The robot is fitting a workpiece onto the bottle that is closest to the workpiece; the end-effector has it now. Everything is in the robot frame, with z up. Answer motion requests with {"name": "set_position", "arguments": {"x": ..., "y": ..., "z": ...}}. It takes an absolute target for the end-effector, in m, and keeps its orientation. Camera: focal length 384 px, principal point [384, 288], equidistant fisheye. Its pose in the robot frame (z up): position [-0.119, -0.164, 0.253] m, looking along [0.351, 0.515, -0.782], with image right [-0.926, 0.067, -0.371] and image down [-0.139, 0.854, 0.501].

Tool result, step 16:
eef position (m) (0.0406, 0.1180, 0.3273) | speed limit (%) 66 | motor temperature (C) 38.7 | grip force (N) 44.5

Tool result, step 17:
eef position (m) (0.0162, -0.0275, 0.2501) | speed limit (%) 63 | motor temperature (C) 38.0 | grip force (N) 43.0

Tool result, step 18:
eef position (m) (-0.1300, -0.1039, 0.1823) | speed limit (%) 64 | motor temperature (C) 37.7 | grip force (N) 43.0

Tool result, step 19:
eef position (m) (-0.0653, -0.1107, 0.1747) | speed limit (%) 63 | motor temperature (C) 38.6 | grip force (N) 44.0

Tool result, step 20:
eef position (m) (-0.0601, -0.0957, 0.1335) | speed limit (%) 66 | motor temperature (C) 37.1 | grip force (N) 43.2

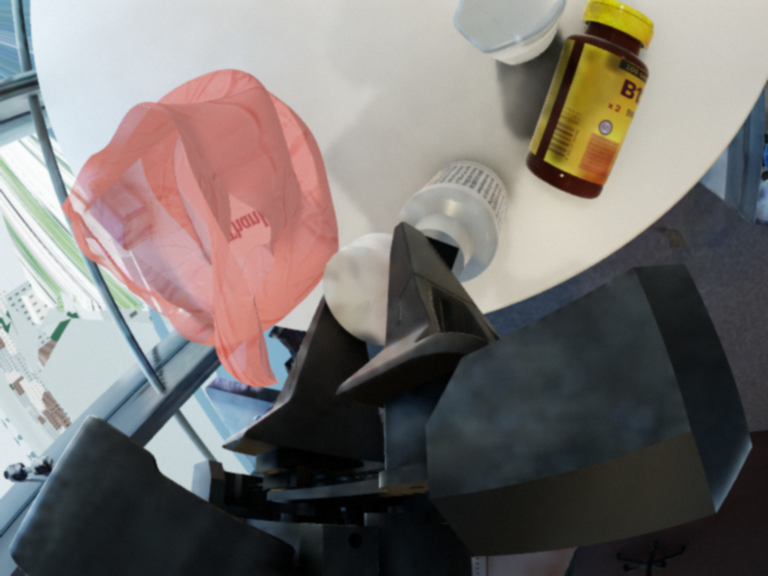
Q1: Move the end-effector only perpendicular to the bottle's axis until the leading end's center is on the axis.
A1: {"name": "set_position", "arguments": {"x": -0.0666, "y": -0.0856, "z": 0.1335}}
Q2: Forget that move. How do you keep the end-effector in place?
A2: {"name": "set_position", "arguments": {"x": -0.0601, "y": -0.0957, "z": 0.1335}}
